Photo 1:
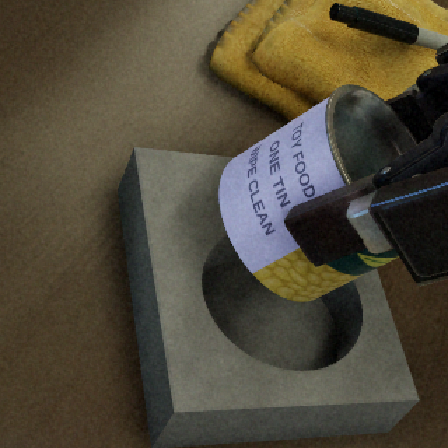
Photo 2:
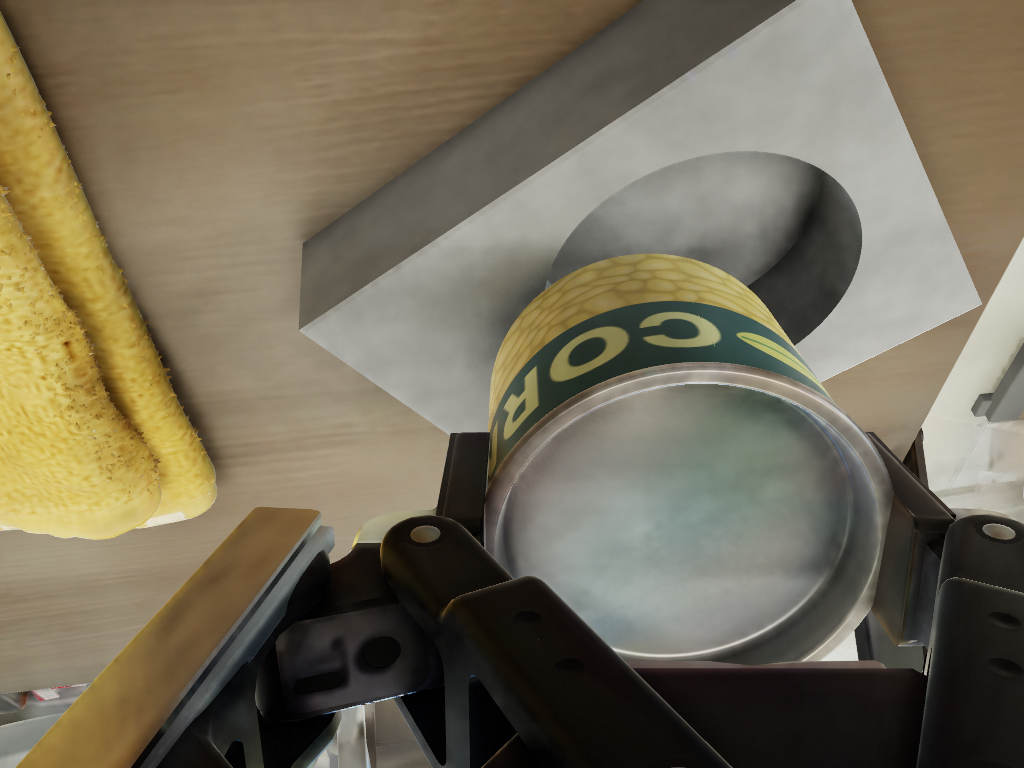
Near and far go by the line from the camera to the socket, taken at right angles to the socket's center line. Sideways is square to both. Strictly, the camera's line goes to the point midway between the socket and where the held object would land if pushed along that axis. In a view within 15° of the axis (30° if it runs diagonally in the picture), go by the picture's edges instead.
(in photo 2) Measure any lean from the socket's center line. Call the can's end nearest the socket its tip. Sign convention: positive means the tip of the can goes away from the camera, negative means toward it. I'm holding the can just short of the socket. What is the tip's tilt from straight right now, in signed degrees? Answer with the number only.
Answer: 25

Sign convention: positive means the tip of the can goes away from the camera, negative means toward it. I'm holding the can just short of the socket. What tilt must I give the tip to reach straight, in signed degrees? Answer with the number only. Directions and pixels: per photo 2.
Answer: -25

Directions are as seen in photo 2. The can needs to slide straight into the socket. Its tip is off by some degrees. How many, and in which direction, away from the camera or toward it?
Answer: 25 degrees, away from the camera.

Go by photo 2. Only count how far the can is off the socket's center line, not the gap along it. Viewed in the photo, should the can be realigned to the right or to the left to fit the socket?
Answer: Right

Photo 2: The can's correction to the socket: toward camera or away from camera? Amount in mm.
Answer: Toward camera, 10.1 mm.
